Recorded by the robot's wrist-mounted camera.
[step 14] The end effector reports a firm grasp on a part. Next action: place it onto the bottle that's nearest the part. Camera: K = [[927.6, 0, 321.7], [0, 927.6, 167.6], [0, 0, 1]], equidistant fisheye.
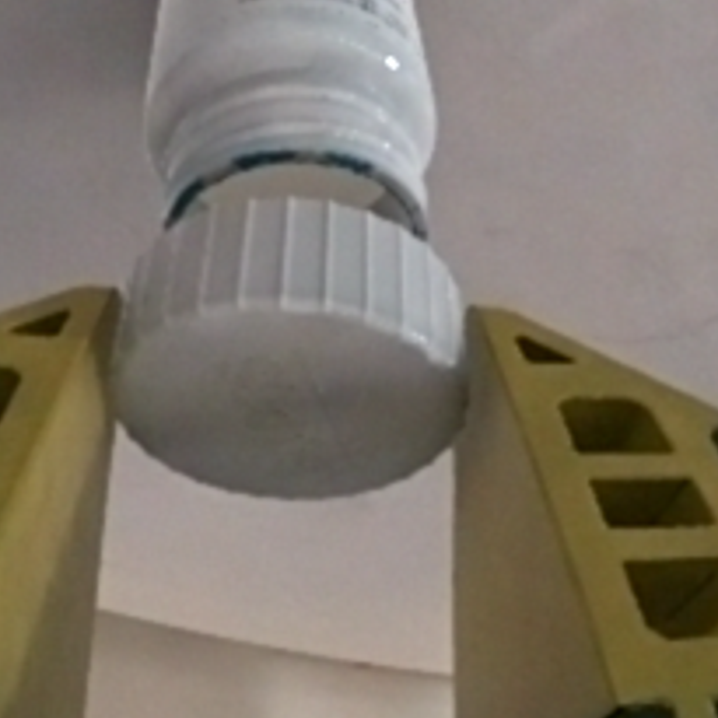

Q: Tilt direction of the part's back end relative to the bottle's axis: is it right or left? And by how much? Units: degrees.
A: left, 5°
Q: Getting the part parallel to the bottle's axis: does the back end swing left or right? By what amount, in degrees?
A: right, 5°
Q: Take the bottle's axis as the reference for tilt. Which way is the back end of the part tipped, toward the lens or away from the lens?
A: Toward the lens
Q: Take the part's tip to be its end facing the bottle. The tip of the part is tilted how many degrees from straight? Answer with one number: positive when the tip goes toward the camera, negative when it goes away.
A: -4°
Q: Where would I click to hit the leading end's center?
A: x=292, y=318
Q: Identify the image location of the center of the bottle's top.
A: x=294, y=247
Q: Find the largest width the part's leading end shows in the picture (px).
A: 335 px
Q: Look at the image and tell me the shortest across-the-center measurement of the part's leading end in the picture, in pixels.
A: 215 px
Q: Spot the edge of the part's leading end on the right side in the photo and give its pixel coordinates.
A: x=461, y=319
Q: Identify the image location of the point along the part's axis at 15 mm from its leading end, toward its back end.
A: x=286, y=418
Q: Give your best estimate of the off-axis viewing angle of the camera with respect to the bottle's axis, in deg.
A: 50°
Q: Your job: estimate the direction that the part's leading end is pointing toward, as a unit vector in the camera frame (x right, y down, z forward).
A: [0.03, -0.66, 0.75]
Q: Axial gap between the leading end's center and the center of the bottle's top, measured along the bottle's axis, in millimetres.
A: 11.7 mm
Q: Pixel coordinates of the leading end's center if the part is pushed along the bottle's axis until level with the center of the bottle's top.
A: x=289, y=246
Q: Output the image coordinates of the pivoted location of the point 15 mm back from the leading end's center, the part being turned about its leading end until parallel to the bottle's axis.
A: x=297, y=423
